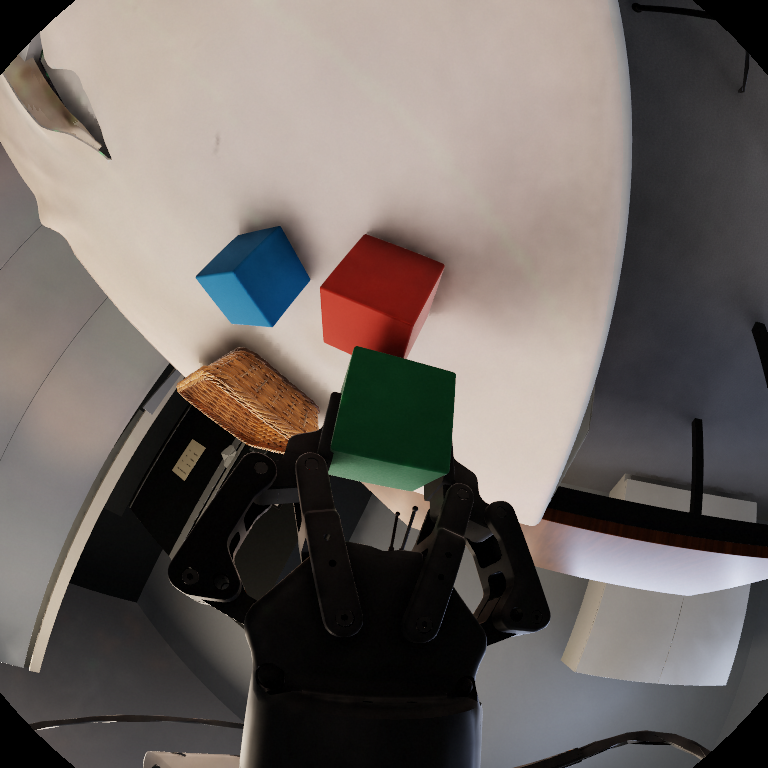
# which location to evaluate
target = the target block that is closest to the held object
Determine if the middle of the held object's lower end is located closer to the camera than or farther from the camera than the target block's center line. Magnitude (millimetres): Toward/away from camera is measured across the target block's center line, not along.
Farther, 4.9 mm
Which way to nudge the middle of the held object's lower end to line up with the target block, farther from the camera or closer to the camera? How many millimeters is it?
Closer, 4.9 mm
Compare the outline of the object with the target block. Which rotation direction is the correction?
Counterclockwise
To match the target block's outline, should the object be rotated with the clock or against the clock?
against
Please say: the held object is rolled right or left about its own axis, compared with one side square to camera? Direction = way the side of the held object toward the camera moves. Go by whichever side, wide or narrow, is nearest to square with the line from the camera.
Right
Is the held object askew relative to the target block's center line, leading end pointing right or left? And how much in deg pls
Left, 15°
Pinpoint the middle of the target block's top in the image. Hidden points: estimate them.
[361, 335]
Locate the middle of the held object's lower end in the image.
[393, 381]
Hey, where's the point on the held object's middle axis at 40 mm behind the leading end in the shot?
[381, 454]
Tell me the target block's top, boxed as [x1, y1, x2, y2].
[318, 286, 413, 377]
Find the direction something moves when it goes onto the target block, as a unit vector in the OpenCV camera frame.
[0.41, -0.79, 0.45]
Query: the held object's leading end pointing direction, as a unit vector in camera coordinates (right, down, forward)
[0.15, -0.86, 0.48]
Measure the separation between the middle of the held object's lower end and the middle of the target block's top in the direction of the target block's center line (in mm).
11.9 mm
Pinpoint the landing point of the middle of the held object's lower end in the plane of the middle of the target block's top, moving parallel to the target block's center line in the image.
[402, 364]
